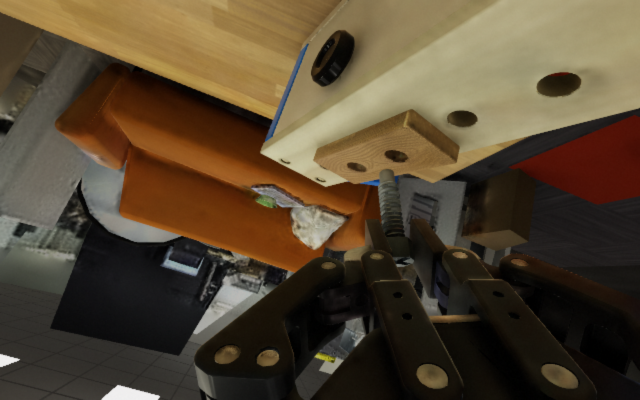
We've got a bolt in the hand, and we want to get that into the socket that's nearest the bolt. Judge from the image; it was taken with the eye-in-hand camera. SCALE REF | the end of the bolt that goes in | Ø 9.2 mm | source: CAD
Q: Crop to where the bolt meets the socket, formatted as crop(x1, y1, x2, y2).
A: crop(320, 110, 430, 220)
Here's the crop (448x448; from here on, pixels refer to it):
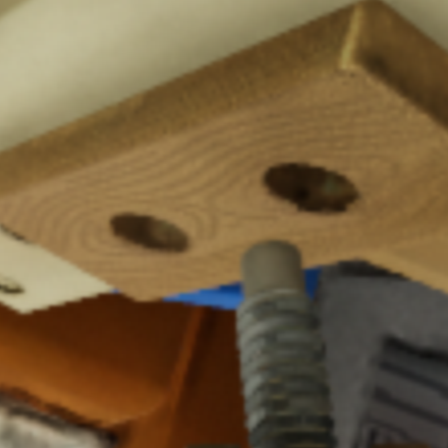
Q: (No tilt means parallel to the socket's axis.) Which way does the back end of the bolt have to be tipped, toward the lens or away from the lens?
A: Away from the lens
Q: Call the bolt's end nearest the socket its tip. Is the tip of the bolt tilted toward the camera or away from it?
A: away
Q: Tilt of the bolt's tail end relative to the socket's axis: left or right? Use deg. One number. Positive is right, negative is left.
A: 18
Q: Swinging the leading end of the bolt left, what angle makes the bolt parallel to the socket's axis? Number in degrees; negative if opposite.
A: -18
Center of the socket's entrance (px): (309, 189)
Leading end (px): (270, 255)
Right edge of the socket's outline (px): (356, 200)
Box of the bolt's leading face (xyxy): [239, 238, 301, 271]
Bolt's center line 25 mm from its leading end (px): (289, 416)
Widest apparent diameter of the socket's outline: 96 px
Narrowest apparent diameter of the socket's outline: 43 px
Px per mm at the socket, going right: 7.3
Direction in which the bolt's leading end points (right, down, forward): [0.00, -0.88, 0.47]
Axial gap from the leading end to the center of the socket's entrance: 10.9 mm
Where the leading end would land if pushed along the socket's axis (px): (288, 186)
